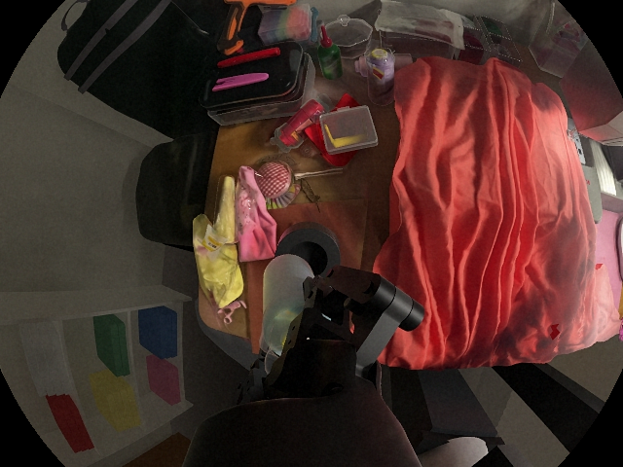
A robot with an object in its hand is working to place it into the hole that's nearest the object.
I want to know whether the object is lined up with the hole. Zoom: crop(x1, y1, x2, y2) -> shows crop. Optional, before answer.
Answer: crop(190, 170, 380, 360)
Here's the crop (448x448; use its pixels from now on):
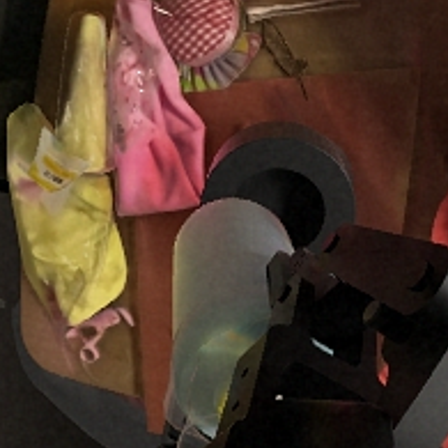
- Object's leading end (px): (231, 250)
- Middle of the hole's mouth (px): (278, 213)
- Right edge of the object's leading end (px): (286, 251)
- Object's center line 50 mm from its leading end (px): (241, 299)
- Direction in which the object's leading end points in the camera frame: [-0.17, -0.21, 0.96]
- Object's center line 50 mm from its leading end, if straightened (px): (222, 308)
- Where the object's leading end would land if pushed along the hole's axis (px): (241, 189)
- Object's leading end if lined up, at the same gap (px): (278, 279)

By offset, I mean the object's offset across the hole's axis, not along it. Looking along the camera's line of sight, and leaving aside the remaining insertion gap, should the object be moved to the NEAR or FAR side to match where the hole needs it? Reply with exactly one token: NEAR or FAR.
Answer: FAR

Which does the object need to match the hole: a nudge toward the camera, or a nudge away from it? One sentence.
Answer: It needs a nudge away from the camera.

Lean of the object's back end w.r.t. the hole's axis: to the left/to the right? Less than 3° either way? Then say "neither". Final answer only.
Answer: Right

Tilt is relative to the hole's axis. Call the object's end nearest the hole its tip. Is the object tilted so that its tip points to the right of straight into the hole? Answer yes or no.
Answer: no

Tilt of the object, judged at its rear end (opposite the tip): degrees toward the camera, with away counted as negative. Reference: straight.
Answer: 5°

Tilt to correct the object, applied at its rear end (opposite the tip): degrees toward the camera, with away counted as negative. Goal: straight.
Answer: -5°

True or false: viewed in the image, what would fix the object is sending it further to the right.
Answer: True

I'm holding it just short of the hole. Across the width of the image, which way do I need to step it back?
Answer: To the right.
